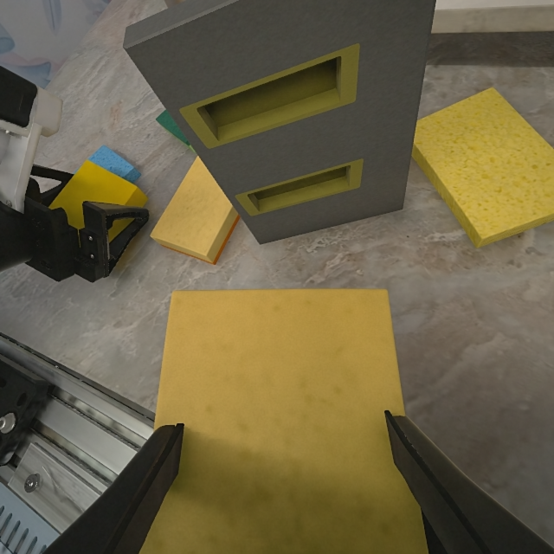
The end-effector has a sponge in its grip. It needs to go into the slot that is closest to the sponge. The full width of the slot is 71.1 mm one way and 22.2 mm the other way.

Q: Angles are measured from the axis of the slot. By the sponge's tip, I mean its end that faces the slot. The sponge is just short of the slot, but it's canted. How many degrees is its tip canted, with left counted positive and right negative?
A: -5.5°
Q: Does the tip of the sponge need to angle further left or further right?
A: Further left
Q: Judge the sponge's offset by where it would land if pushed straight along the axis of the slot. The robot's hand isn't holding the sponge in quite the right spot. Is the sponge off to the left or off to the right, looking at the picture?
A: It's off to the left.
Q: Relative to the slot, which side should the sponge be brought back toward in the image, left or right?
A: Right
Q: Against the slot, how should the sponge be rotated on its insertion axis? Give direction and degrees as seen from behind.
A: Anticlockwise 15.8°
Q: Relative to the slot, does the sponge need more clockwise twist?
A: No.
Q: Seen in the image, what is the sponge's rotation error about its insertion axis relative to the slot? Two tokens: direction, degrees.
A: clockwise 15.8
